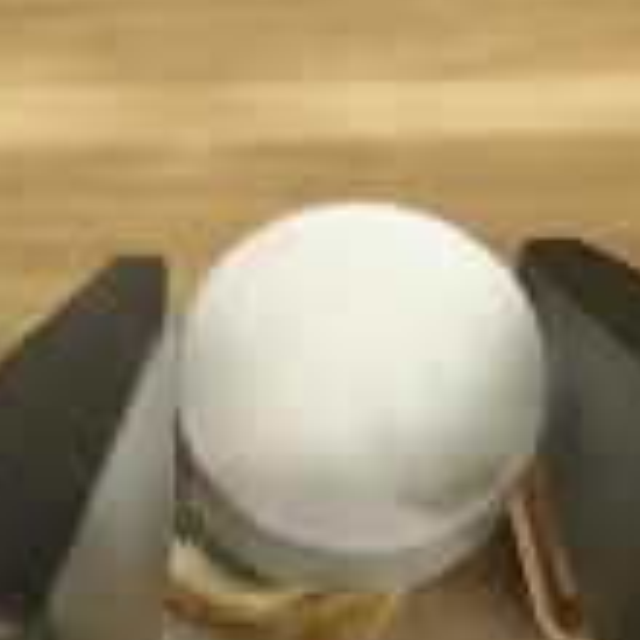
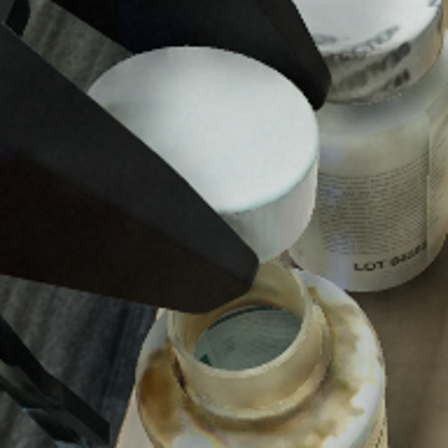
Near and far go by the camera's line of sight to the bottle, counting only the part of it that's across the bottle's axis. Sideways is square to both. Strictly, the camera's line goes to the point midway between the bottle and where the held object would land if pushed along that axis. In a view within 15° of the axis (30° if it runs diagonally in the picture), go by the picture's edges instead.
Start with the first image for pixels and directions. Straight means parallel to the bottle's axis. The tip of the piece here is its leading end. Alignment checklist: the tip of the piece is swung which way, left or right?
right
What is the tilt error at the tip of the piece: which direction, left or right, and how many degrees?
Right, 9.8°
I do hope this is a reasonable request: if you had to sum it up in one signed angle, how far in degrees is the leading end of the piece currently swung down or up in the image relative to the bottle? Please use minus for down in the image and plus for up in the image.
-8.6°
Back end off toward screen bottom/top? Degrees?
Toward screen top, 8.6°
